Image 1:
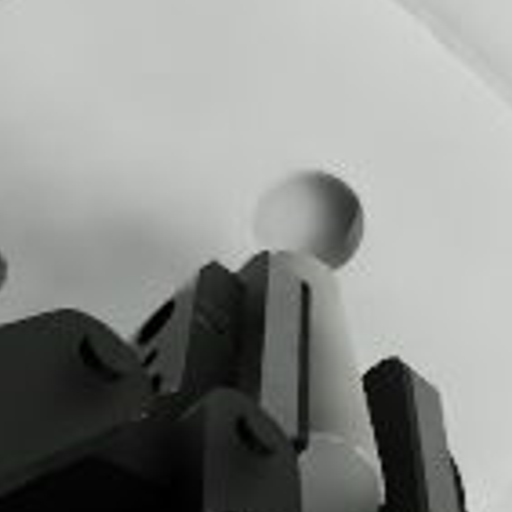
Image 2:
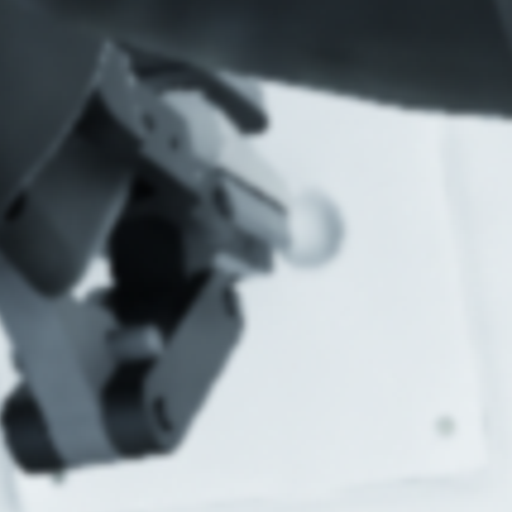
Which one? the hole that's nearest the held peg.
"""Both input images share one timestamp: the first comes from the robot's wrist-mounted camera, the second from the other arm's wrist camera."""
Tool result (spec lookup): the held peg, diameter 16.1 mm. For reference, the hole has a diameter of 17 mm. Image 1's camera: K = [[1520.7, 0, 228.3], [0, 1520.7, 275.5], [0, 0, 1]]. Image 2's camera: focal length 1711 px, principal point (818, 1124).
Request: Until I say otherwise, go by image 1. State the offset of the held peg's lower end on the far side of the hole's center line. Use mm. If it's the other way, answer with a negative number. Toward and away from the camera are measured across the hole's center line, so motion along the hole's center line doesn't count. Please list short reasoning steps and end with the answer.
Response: Image 1: leading end at (284, 302), hole at (305, 225)
Image 2: leading end at (256, 205), hole at (304, 226)
Let g be the gap along the axis, d the offset away from image 1's camera, and s the offset to the right in image 1
s ≈ -5.1 mm
In image 1 it looks 9.6 mm out along the axis: 0.39 g + 0.92 d + 0.03 s = 9.6
In image 2 it looks -4.1 mm across the axis (right is positive): -0.96 d + 0.28 s = -4.1
Solving: g = 18.4 mm, d = 2.8 mm
=> 2.8

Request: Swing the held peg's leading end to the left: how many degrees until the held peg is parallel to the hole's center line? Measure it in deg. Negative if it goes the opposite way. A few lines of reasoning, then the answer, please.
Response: Leading end at (284, 302)
30 mm back along its center line: (299, 411)
If it were straight, that would be at (303, 410)
The difference has a component of 4.1 px to the left
At about 8.37 px/mm, that's 4.1 / 8.37 = 0.5 mm
Its rear end leans asin(0.5 / 30) = 1° that way, so its leading end points to the right
=> 1

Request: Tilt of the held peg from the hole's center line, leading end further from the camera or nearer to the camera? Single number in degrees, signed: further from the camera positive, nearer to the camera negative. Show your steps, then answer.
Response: If it were straight, the held peg would be seen about 26° from end-on
It's seen about 26° from end-on
Its rear end leans 26 - 26 = 0°
=> 0

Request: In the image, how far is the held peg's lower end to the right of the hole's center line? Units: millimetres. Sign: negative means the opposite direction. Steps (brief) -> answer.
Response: Leading end at (284, 302), hole at (305, 225)
Gap along the axis ≈ 18.3 mm
Pushed straight in, it lands at (275, 249)
Its miss has a component of 34.6 px to the left
Scale that way ≈ 6.77 px/mm
Offset = 34.6 / 6.77 = 5.1 mm
=> -5.1
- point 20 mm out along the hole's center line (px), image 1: (318, 282)
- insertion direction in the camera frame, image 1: [-0.04, -0.41, 0.91]
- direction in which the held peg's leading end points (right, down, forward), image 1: [-0.03, -0.42, 0.91]
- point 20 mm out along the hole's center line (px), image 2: (282, 203)
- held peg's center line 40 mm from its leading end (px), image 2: (198, 150)
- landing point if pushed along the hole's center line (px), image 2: (277, 225)
